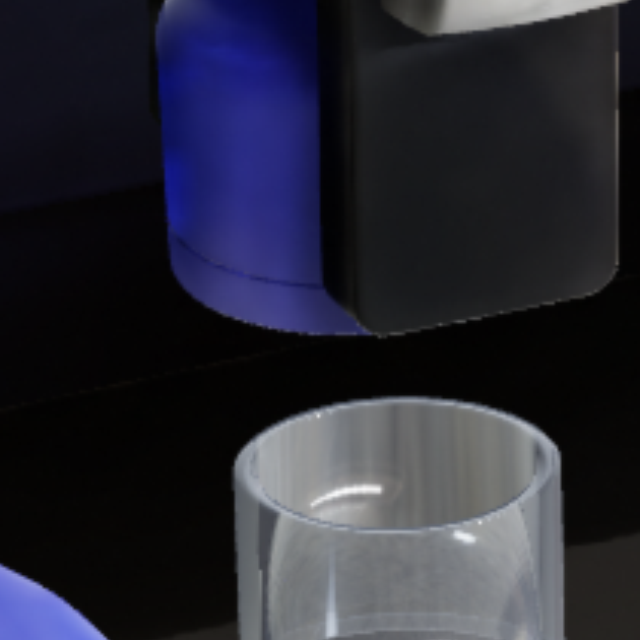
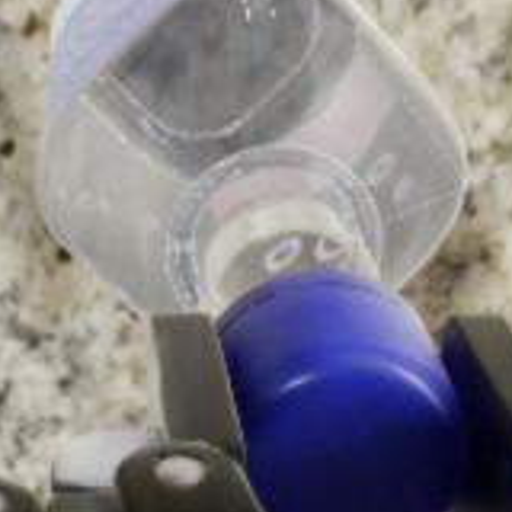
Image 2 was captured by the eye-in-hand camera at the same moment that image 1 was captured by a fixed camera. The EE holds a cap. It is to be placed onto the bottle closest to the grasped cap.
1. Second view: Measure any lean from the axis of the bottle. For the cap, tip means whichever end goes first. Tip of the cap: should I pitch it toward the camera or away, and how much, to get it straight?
Away, 3°

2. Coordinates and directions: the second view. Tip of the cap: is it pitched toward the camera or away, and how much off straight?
Toward, 3°

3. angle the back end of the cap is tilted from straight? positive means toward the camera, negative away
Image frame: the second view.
-3°

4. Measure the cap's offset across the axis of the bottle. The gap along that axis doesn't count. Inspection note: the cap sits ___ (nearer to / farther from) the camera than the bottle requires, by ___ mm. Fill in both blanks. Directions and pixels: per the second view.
Farther from, 1.7 mm
